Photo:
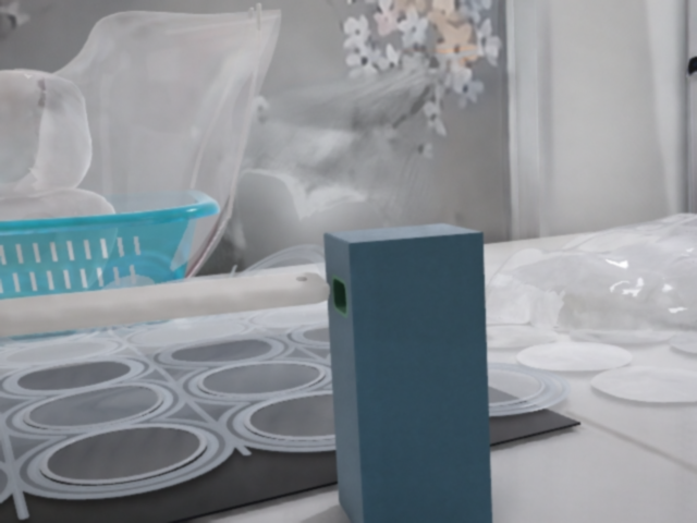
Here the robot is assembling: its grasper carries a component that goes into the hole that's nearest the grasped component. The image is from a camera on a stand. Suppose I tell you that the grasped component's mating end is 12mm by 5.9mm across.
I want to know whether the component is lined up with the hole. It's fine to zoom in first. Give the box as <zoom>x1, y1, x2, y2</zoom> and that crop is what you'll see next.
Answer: <zoom>110, 180, 350, 420</zoom>
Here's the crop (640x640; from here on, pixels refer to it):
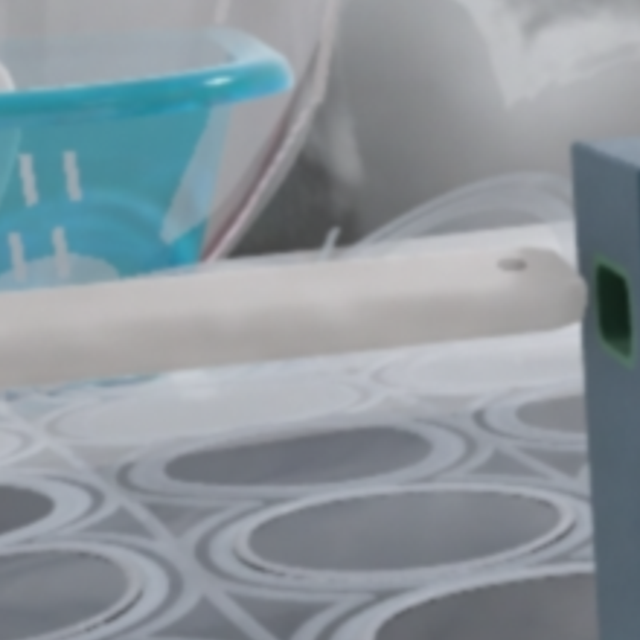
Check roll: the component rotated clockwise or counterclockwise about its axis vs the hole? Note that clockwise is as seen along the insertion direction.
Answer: clockwise
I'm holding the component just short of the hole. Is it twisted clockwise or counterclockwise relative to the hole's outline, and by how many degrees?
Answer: Clockwise, 15 degrees.
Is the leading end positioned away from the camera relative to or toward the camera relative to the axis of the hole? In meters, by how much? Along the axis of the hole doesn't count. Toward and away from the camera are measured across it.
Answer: away, 0.0015 m
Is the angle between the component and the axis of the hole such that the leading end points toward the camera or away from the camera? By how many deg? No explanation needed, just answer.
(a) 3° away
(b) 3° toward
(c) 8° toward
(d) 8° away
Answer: d
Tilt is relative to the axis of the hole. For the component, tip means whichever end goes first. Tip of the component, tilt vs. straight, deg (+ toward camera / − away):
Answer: -8°
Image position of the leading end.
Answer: (574, 284)
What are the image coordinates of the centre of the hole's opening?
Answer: (613, 309)
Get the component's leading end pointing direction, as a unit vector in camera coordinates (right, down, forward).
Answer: [0.92, -0.08, 0.38]
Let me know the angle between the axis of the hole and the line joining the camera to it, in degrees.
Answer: 77°
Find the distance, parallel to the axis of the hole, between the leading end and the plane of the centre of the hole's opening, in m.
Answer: 0.0035 m
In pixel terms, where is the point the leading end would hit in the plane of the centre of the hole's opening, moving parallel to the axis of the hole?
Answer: (607, 281)
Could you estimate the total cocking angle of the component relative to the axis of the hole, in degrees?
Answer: 8°
